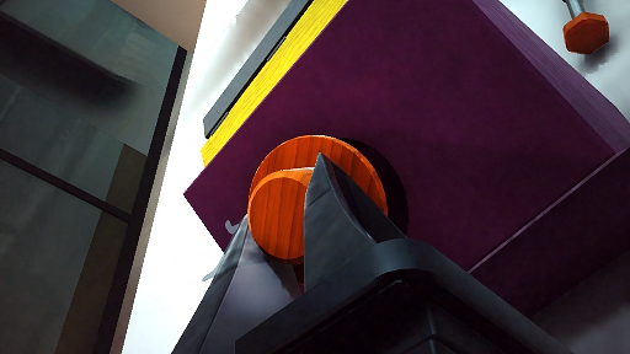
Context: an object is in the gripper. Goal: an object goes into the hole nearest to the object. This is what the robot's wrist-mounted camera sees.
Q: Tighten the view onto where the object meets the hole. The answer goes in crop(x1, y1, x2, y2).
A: crop(180, 20, 450, 290)
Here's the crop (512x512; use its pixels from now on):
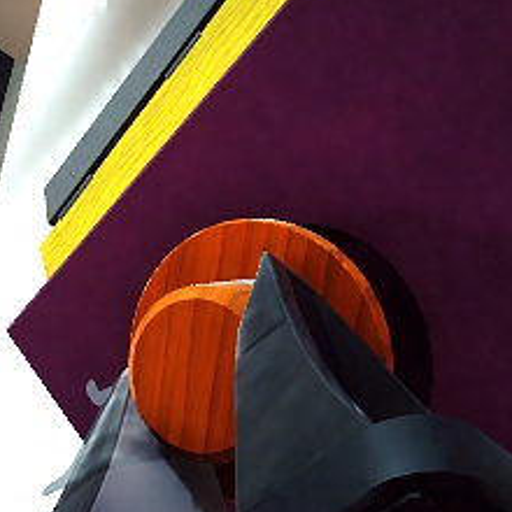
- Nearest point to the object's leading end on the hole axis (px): [266, 372]
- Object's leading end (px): [261, 361]
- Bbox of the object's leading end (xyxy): [141, 219, 394, 501]
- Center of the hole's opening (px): [304, 361]
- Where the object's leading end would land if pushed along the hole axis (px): [299, 350]
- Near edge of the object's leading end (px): [388, 325]
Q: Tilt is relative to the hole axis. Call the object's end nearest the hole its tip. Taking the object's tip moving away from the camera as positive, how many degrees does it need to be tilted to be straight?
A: -4°
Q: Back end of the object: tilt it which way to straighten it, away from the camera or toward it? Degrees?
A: Away from the camera, 4°
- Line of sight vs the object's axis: 28°
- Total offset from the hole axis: 1.5 mm
